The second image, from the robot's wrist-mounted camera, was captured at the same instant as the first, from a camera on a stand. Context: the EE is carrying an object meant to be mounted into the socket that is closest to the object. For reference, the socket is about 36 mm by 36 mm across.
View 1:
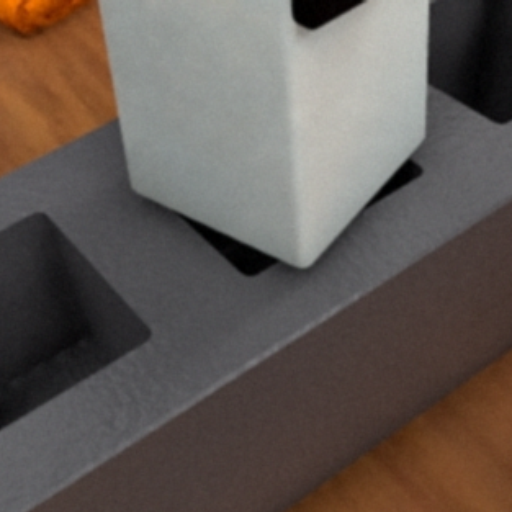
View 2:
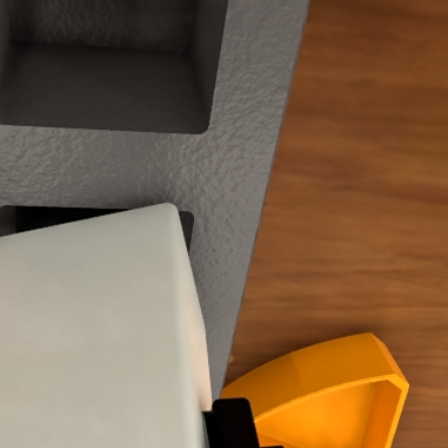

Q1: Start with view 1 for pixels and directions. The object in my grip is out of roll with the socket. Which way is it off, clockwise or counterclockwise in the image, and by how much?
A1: Counterclockwise, by 17°.
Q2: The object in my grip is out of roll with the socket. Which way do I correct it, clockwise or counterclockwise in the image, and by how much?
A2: Clockwise, by 17°.
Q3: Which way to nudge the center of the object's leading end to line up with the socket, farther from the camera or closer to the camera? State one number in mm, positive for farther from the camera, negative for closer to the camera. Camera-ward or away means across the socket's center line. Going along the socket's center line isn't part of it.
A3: 1.4
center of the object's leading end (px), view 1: x=277, y=165
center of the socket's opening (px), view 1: x=271, y=168
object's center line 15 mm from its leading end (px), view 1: x=271, y=84
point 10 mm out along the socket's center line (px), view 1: x=267, y=116
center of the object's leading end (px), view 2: x=103, y=286
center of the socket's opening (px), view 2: x=94, y=281
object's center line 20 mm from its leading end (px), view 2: x=105, y=365
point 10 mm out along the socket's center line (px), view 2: x=94, y=317
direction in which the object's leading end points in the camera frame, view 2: [-0.10, -0.63, 0.77]
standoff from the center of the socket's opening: 1.4 mm
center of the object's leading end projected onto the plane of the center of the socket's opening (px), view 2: x=103, y=281
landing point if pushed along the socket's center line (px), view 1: x=278, y=172
